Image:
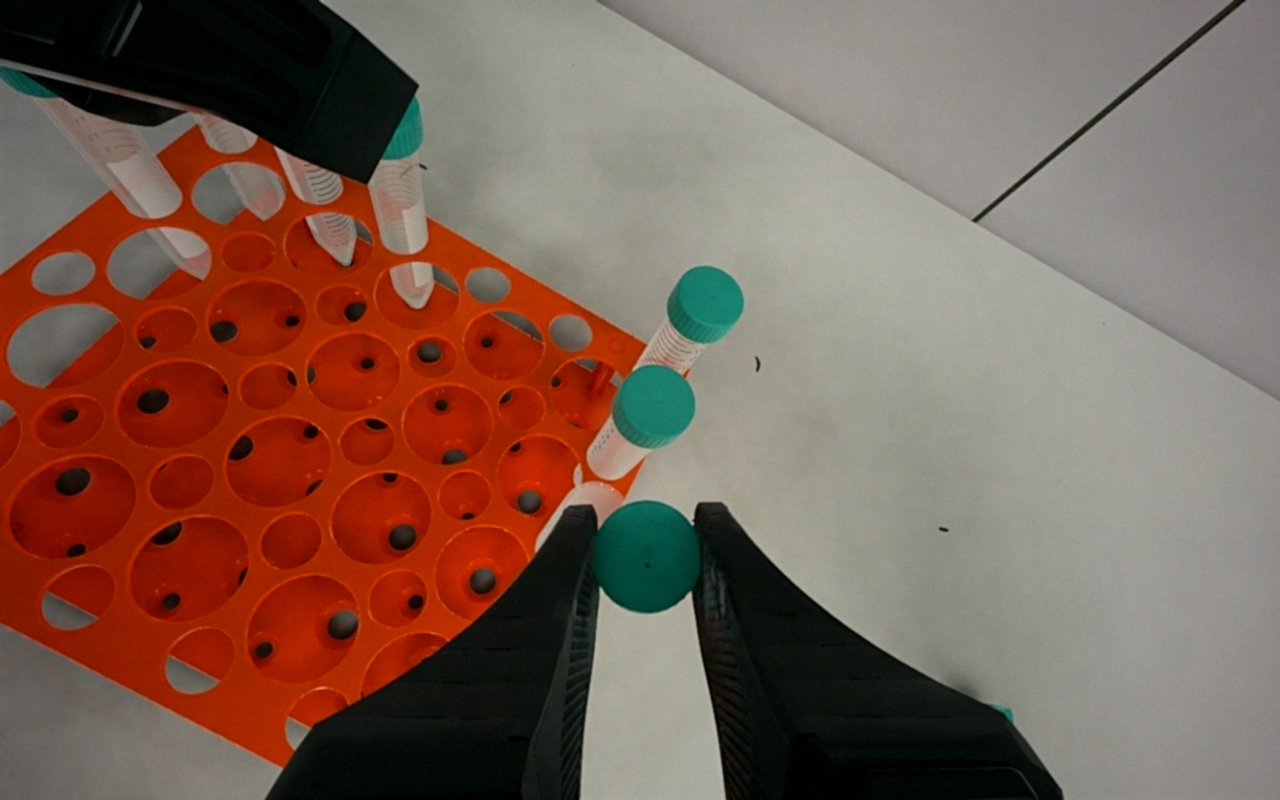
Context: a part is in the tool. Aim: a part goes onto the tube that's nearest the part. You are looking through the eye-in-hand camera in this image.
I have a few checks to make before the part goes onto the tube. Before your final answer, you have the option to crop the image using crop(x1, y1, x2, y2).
crop(470, 420, 800, 750)
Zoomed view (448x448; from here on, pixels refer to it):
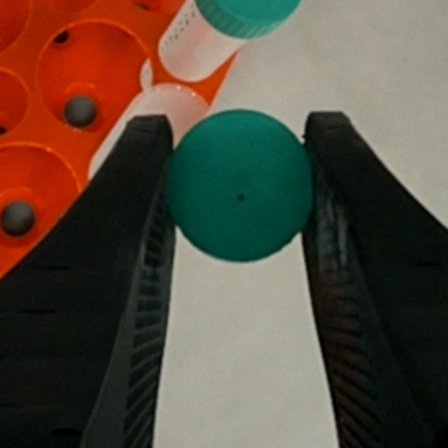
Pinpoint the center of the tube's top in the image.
(169,129)
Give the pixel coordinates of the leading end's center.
(238,188)
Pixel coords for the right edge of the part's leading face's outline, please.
(309,189)
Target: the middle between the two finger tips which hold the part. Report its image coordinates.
(238,160)
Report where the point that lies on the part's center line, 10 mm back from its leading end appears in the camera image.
(240,182)
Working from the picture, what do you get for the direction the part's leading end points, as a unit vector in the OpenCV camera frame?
[-0.01, 0.35, 0.94]
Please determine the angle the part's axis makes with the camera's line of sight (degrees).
5
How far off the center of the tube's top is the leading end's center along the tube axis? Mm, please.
Can't tell exactly when looking along the axis: roughly 6 to 21 mm. A look from the side would help.
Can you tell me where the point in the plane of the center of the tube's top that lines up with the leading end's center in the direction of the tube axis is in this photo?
(212,198)
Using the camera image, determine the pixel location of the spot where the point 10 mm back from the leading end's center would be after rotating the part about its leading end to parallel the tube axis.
(257,182)
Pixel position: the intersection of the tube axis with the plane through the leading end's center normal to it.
(190,111)
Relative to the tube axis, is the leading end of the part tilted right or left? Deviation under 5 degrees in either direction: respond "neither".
right
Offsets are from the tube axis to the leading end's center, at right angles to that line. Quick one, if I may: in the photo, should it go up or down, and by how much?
Up, 11.4 mm
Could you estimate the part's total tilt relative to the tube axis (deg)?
14
